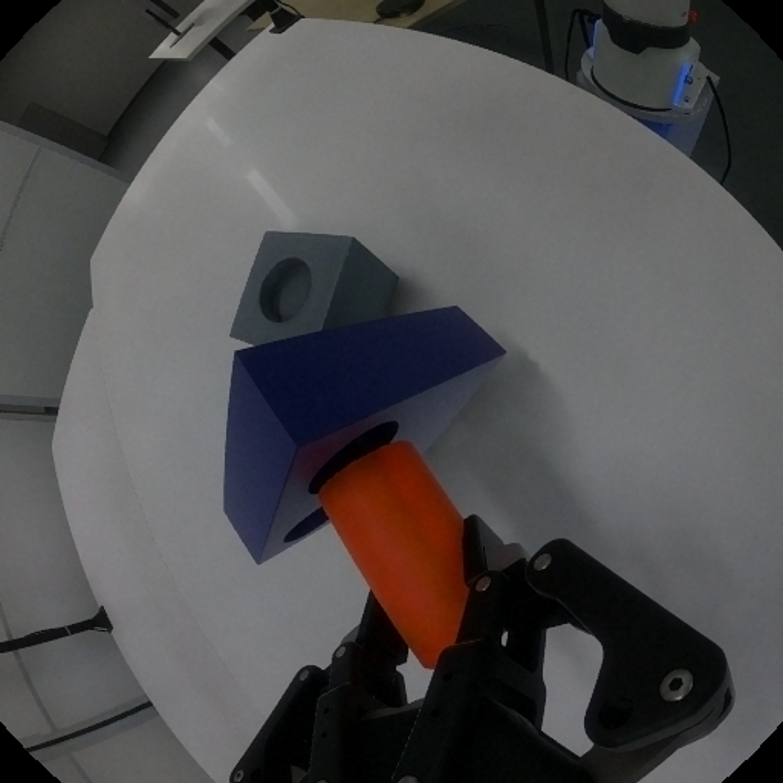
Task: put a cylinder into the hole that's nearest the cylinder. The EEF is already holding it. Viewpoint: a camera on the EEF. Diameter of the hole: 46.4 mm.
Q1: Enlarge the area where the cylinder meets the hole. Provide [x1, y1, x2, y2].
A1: [200, 380, 540, 720]
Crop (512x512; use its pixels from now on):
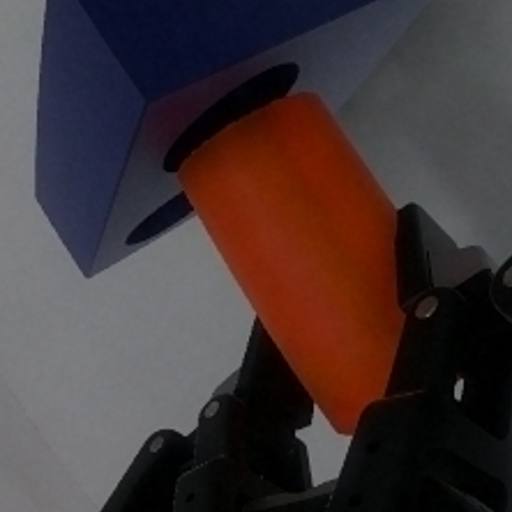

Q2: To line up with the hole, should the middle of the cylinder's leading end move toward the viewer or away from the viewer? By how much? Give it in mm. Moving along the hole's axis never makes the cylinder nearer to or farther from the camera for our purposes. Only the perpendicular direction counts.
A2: Unclear from this view: somewhere between 6.0 mm toward and 5.0 mm away. A closer look or another angle would help.

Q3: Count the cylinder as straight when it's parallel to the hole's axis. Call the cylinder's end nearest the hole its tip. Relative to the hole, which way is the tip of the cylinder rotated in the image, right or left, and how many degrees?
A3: Right, 7.5 degrees

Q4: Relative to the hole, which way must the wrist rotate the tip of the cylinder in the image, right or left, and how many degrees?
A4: Left, 7.5 degrees

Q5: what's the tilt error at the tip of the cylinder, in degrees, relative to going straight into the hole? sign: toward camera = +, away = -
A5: -3.0°

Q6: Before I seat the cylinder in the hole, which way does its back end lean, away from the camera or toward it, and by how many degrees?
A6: Toward the camera, by 3.0 degrees.
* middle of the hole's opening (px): [233, 120]
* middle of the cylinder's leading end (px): [249, 139]
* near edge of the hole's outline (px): [217, 100]
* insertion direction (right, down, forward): [-0.63, -0.70, 0.33]
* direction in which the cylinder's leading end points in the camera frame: [-0.52, -0.76, 0.40]
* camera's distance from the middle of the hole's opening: 14.5 cm
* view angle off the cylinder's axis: 75.4 degrees
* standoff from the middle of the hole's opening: 6.2 mm
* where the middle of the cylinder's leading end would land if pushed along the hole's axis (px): [236, 122]
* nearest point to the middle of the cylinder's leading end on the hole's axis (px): [247, 137]
